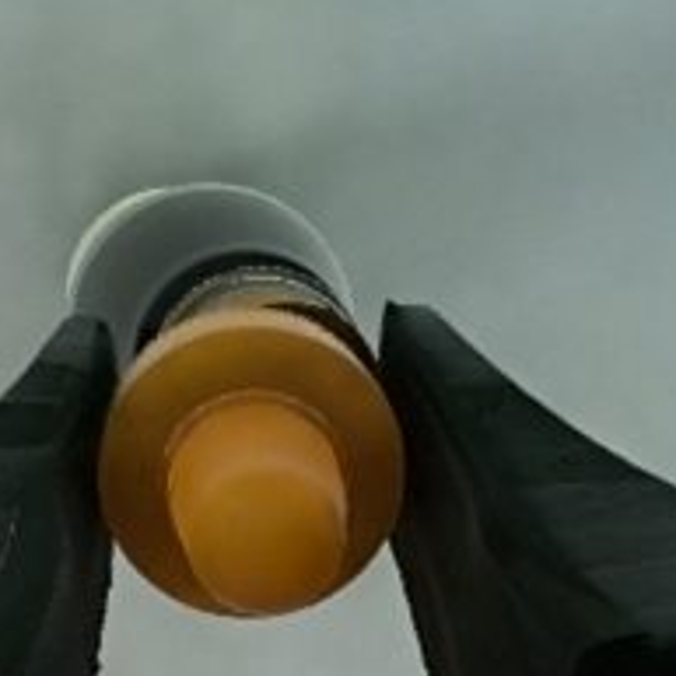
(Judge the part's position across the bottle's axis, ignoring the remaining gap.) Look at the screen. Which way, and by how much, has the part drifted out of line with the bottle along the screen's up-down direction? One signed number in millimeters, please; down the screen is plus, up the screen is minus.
+2 mm

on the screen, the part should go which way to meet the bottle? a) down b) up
b

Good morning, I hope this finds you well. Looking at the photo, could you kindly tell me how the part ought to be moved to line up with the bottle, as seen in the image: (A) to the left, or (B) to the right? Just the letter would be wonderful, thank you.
B

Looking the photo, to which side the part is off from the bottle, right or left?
Left

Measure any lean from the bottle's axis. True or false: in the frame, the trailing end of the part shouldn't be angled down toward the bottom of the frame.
False

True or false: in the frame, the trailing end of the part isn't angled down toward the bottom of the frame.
True

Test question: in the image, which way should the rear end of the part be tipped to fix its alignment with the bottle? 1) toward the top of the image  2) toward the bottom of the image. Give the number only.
2

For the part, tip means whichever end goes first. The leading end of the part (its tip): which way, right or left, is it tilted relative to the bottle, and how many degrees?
Right, 7°
